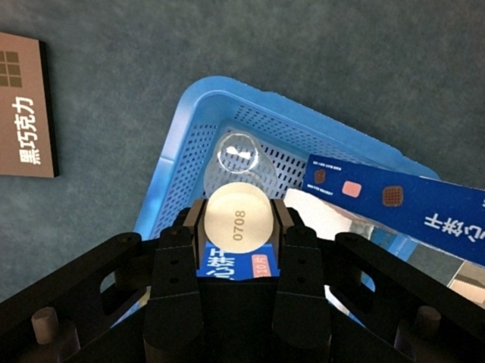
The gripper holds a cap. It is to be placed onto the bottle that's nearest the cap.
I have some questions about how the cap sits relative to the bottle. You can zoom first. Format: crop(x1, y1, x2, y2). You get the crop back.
crop(190, 130, 320, 260)
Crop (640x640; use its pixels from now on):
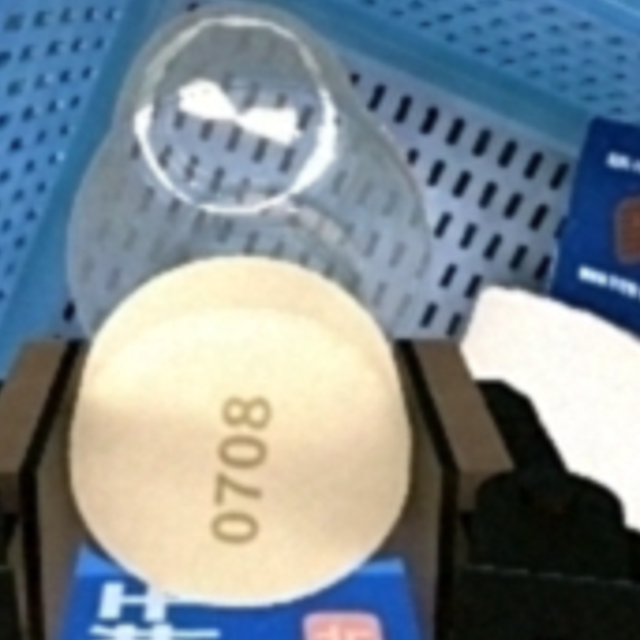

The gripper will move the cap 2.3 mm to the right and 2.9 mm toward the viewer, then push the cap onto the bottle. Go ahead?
No. That move goes the wrong way. Tilt the cap's rear end 7° toward the viewer, pivoting on its leading end. Shift the cap 2.3 mm to the right and 2.9 mm away from the viewer. Then push it straight on.

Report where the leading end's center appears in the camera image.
(240, 395)

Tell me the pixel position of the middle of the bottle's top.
(255, 327)

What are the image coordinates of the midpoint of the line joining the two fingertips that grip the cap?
(239, 438)

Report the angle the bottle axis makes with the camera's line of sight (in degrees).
19°

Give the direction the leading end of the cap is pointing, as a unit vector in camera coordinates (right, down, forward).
[-0.01, -0.39, 0.92]

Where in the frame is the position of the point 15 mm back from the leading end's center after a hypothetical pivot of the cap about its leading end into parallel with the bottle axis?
(242, 448)

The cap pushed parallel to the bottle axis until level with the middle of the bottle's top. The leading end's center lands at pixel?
(237, 307)

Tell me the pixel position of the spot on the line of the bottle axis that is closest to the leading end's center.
(261, 417)
